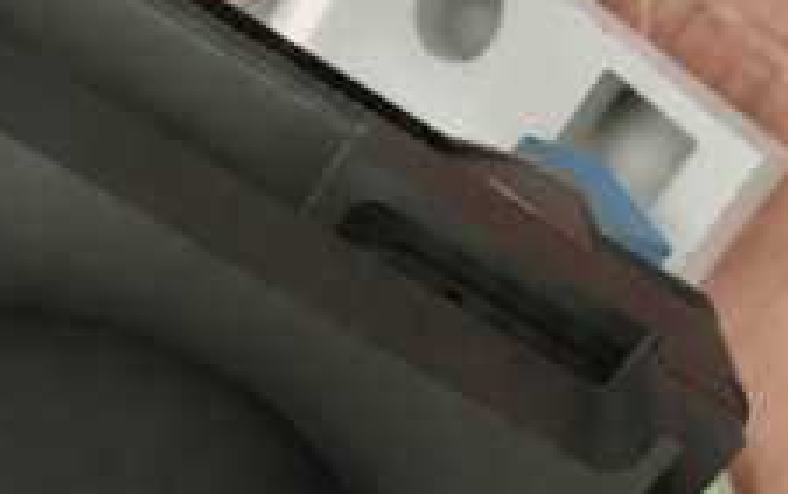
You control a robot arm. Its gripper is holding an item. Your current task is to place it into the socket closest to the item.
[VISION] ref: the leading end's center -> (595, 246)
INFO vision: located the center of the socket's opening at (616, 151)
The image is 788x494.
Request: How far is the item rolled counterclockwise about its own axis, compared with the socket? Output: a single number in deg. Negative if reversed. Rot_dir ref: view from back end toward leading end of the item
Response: -5

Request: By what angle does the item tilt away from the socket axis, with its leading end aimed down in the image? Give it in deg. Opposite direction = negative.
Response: +11

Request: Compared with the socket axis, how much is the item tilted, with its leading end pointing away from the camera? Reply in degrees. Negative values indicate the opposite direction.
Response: -8

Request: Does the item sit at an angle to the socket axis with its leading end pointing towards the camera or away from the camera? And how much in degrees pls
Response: towards, 8°

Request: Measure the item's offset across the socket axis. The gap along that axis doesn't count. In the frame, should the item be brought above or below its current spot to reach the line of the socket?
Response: Above

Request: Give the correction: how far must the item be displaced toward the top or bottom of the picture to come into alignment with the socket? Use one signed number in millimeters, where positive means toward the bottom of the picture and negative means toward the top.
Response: -22.2 mm
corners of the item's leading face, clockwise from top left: (600, 154), (677, 251), (589, 344), (523, 241)
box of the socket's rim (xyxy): [540, 65, 700, 241]
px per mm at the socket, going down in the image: 3.9
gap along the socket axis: 13.0 mm
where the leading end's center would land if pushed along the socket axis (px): (616, 241)
